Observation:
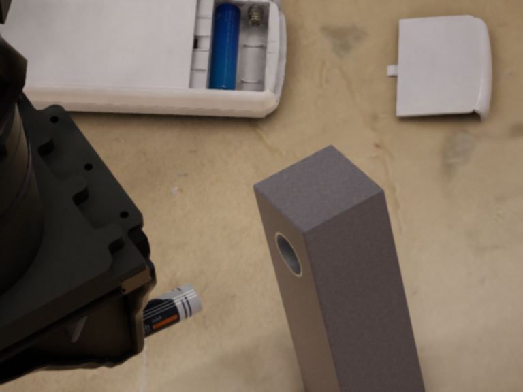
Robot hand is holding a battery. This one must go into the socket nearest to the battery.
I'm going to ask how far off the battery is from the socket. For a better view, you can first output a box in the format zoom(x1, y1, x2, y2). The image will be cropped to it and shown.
zoom(90, 152, 330, 392)
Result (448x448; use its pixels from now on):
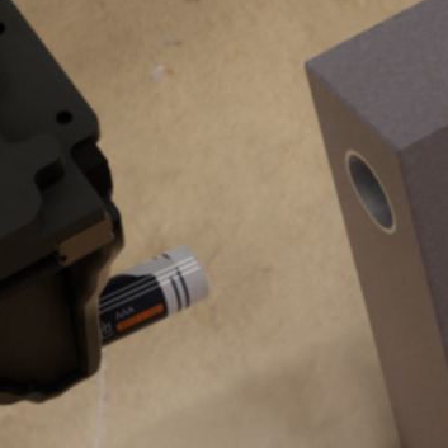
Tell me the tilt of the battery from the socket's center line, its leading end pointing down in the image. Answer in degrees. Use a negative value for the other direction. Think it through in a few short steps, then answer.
Leading end at (196, 271)
10 mm back along its center line: (146, 294)
If it were straight, that would be at (146, 297)
The difference has a component of 3.3 px up in the image
At about 5.79 px/mm, that's 3.3 / 5.79 = 0.6 mm
Its rear end leans asin(0.6 / 10) = 3° that way, so its leading end points down in the image
Final answer: 3
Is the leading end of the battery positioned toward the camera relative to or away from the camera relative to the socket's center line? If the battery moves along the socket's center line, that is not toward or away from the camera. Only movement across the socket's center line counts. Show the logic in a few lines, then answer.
Leading end at (196, 271), socket at (370, 191)
Gap along the axis ≈ 32.4 mm
Pushed straight in, it lands at (354, 186)
Its miss has a component of 11.6 px away from the camera
Scale that way ≈ 1.62 px/mm
Offset = 11.6 / 1.62 = 7.2 mm
Final answer: away
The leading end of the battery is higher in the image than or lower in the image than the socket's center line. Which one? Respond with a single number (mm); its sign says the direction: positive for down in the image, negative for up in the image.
-2.1
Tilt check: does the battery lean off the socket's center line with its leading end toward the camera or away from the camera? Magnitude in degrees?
away, 4°
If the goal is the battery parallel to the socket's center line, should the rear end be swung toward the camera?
no
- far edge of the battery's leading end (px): (188, 275)
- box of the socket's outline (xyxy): [348, 154, 392, 229]
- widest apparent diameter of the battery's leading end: 60 px
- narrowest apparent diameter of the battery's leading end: 19 px
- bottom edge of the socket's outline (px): (390, 228)
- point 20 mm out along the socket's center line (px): (272, 244)
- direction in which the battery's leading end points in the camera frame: [0.85, -0.38, 0.35]
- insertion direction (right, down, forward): [0.85, -0.44, 0.29]
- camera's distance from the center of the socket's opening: 68.9 cm
